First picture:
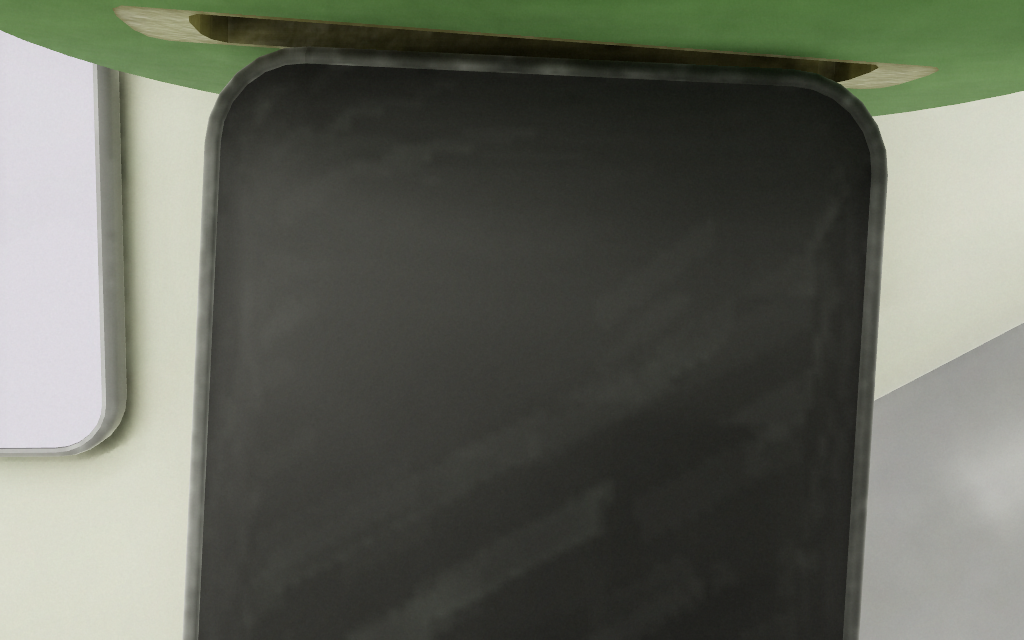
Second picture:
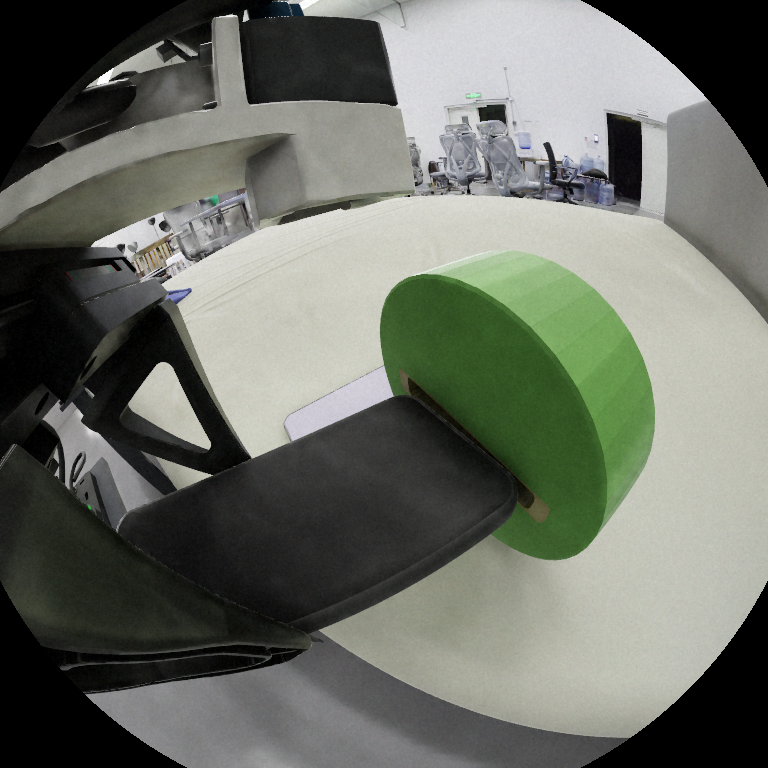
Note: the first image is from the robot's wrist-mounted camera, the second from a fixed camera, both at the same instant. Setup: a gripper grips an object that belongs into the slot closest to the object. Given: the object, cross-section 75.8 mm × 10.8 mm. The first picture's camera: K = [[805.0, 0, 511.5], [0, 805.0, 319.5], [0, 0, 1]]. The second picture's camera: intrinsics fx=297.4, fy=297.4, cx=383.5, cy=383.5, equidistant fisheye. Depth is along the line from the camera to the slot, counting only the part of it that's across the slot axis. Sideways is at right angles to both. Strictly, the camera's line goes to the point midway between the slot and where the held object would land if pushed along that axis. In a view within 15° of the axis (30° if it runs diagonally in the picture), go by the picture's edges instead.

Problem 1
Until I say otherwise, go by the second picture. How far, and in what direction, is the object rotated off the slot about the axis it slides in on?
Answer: 9 degrees counterclockwise

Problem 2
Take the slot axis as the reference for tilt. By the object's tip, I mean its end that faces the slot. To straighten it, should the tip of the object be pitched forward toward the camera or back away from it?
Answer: The tip should be pitched forward toward the camera.

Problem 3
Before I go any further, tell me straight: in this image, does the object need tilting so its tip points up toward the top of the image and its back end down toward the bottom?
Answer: Yes

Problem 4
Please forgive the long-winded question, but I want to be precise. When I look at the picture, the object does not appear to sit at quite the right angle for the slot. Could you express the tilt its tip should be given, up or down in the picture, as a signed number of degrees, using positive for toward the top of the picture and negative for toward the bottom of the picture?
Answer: +3°

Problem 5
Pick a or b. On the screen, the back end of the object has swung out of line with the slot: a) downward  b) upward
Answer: b
